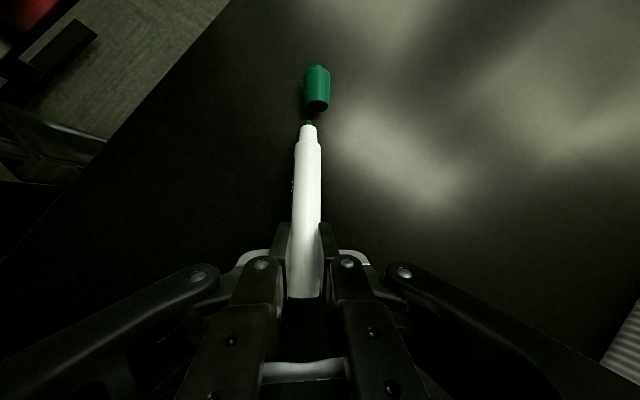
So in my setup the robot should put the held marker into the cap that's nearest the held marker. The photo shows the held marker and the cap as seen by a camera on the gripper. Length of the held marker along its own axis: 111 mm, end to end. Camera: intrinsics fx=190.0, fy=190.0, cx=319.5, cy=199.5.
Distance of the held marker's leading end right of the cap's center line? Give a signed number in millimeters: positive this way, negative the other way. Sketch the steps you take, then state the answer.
Leading end at (308,121), cap at (316,107)
Gap along the axis ≈ 10.3 mm
Pushed straight in, it lands at (309,106)
Its miss has a component of 7.6 px left
Scale that way ≈ 1.42 px/mm
Offset = 7.6 / 1.42 = 5.4 mm
So: -5.4
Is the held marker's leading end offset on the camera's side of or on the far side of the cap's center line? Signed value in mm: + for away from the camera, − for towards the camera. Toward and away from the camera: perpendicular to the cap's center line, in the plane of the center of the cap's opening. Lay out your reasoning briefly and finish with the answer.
Leading end at (308,121), cap at (316,107)
Gap along the axis ≈ 10.3 mm
Pushed straight in, it lands at (309,106)
Its miss has a component of 0.2 px away from the camera
Scale that way ≈ 0.77 px/mm
Offset = 0.2 / 0.77 = 0.3 mm
So: 0.3
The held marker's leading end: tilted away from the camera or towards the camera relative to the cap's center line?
Away
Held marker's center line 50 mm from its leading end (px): (306,187)
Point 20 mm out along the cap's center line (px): (316,134)
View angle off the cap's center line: 61°
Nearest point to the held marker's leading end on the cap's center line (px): (316,121)
